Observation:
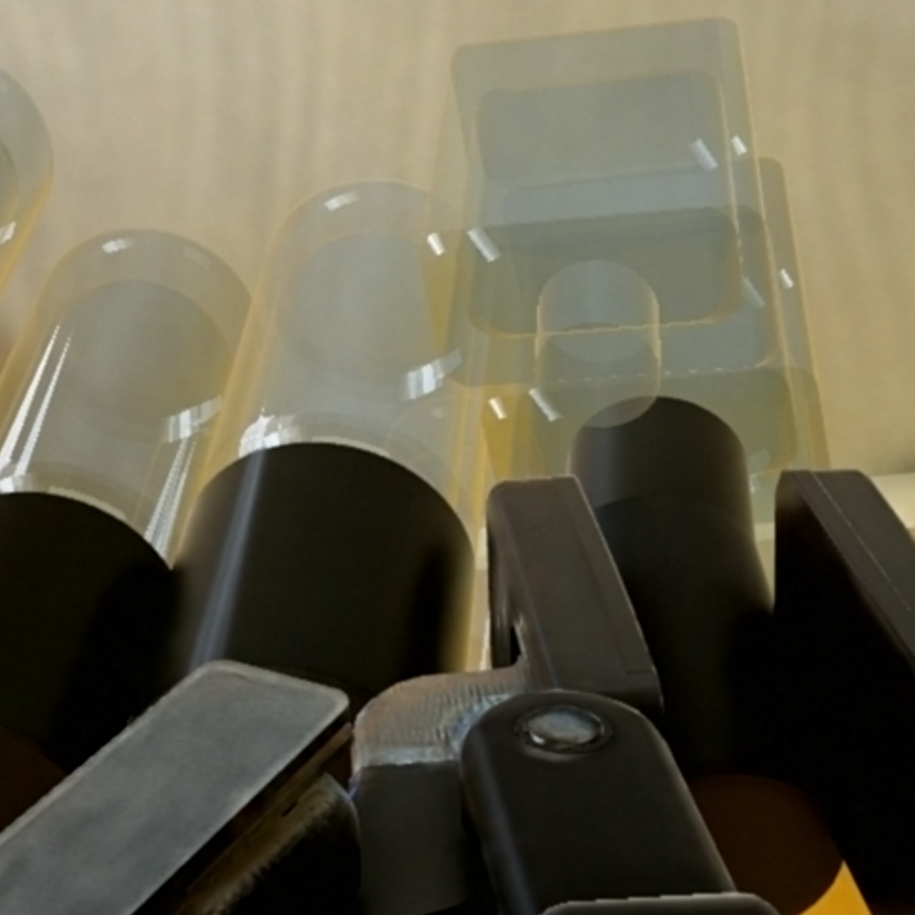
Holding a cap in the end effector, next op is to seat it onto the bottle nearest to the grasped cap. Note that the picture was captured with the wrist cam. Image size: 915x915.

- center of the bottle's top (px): (597, 375)
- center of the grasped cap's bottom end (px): (646, 579)
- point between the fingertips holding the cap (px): (673, 589)
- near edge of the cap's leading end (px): (649, 494)
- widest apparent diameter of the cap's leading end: 230 px
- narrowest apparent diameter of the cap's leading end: 163 px
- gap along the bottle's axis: 33.4 mm
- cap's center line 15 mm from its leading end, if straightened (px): (649, 708)
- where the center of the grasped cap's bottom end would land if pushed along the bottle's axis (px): (641, 355)

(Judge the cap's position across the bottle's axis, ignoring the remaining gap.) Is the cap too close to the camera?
Yes.

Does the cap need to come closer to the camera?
No.

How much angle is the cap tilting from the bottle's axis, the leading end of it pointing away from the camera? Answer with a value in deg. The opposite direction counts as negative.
-7

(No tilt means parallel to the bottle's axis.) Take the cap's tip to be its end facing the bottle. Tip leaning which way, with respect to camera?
Toward the camera.

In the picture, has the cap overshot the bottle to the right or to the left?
It has overshot to the right.

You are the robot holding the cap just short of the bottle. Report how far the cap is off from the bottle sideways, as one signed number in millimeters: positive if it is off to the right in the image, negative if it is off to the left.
+4.3 mm

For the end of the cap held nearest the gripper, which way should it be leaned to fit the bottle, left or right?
left

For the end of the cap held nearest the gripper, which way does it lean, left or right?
right
